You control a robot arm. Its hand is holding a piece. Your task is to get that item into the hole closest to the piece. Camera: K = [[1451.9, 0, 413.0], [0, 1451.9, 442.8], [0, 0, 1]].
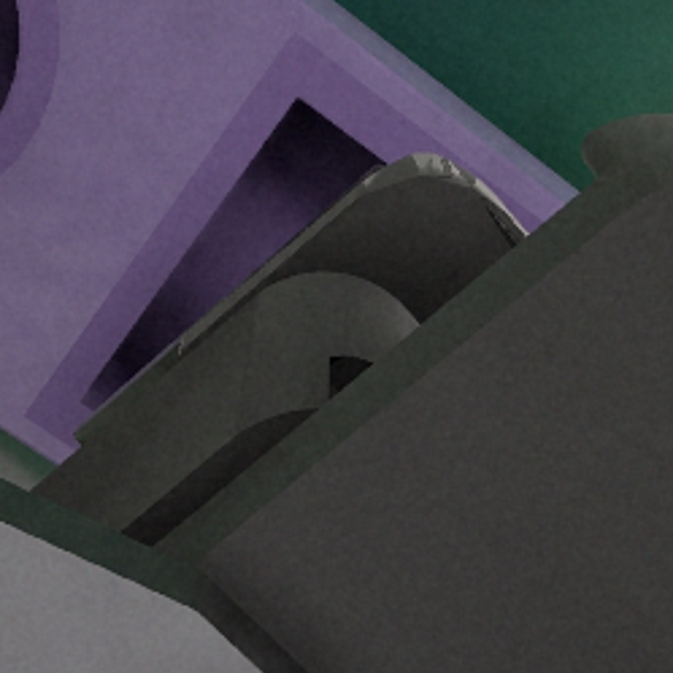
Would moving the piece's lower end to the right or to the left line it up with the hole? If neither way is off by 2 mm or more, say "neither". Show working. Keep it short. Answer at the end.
Leading end at (331, 412), hole at (309, 343)
Gap along the axis ≈ 21.0 mm
Pushed straight in, it lands at (336, 365)
Its miss has a component of 28.9 px to the right
Scale that way ≈ 7.0 px/mm
Offset = 28.9 / 7.0 = 4.1 mm
Answer: Left
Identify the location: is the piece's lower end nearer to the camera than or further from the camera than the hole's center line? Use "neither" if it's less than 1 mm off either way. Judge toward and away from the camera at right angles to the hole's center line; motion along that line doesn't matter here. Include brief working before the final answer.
Leading end at (331, 412), hole at (309, 343)
Gap along the axis ≈ 21.0 mm
Pushed straight in, it lands at (336, 365)
Its miss has a component of 18.7 px further from the camera
Scale that way ≈ 6.7 px/mm
Offset = 18.7 / 6.7 = 2.8 mm
Answer: Further
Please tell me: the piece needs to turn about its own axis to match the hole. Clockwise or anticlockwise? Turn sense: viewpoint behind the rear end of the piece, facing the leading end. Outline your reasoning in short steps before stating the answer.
Across its leading end, its midline runs from (186, 533) to (485, 283)
Matched to the hole, that would run from (218, 558) to (454, 255)
So it's rolled about 12° clockwise
Answer: Anticlockwise
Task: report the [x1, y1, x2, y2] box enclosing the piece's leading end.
[76, 161, 585, 633]
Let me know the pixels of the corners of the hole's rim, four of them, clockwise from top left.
(297, 96), (545, 283), (321, 564), (78, 401)
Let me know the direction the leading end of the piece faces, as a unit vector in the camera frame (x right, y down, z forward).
[-0.04, -0.37, 0.93]
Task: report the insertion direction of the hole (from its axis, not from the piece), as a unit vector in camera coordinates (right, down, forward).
[-0.02, -0.34, 0.94]
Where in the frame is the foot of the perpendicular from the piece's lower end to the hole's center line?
(302, 387)
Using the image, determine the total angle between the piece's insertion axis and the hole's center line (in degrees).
2
